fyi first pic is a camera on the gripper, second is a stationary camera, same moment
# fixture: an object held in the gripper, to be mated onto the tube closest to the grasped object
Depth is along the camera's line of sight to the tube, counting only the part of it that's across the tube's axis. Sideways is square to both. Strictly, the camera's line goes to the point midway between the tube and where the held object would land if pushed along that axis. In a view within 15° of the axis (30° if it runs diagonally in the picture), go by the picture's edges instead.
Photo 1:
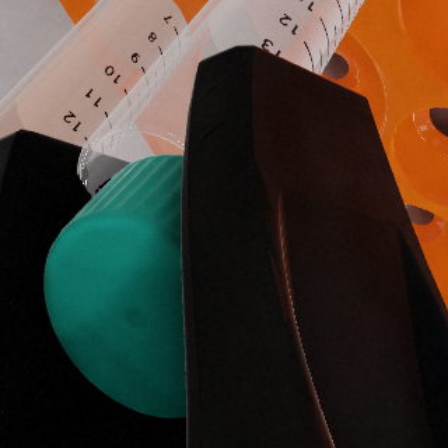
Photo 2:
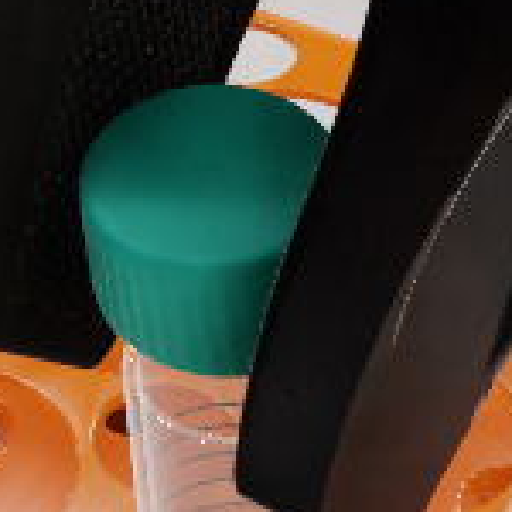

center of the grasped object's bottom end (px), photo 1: [193, 257]
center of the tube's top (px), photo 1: [150, 194]
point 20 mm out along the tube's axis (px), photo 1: [54, 330]
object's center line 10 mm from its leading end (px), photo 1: [141, 311]
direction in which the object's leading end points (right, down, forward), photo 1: [0.50, -0.24, 0.83]
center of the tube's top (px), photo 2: [230, 366]
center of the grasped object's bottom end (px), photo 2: [227, 269]
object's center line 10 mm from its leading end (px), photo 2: [209, 182]
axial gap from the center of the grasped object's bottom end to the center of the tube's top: 4 mm
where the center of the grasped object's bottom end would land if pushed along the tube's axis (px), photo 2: [229, 306]
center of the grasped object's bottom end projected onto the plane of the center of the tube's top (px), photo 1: [208, 232]

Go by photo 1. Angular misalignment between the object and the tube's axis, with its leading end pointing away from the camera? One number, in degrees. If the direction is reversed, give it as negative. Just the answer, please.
4.9

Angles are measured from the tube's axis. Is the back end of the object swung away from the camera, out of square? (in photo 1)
No

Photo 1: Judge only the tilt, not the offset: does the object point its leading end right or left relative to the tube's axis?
right

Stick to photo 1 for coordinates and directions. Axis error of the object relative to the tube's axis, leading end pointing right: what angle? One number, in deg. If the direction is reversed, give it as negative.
8.3
